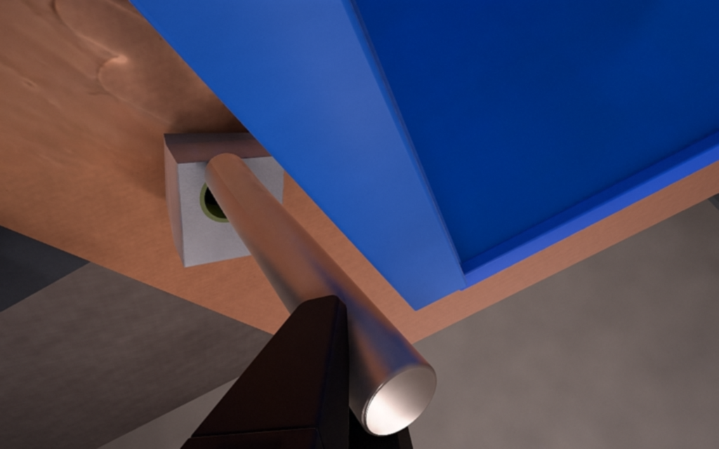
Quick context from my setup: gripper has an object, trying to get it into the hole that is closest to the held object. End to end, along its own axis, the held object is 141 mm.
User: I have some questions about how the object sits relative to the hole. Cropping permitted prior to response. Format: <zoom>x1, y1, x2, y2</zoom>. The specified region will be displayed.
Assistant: <zoom>130, 70, 310, 250</zoom>
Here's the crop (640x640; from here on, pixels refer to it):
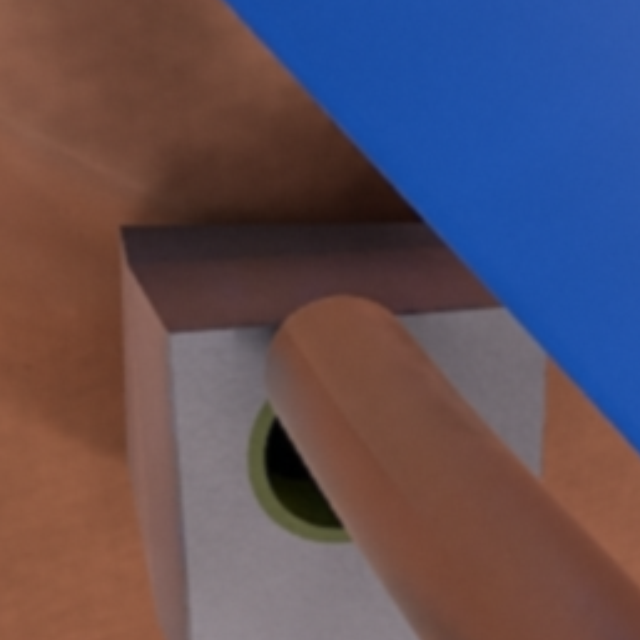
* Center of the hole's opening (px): [354, 447]
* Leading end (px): [335, 363]
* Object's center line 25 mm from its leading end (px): [392, 437]
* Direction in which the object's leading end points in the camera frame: [-0.48, -0.42, 0.77]
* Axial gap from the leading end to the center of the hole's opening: 7 mm
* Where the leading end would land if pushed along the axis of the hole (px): [320, 343]
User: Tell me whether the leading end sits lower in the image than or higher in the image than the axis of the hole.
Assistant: Higher
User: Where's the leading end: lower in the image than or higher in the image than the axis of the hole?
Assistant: Higher
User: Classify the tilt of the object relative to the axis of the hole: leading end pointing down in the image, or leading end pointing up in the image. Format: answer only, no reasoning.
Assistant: Down
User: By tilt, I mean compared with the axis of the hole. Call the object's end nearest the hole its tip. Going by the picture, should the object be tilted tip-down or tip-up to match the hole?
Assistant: tip-up
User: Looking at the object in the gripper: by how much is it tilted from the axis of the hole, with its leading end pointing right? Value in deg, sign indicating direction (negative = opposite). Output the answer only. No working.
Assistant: 1
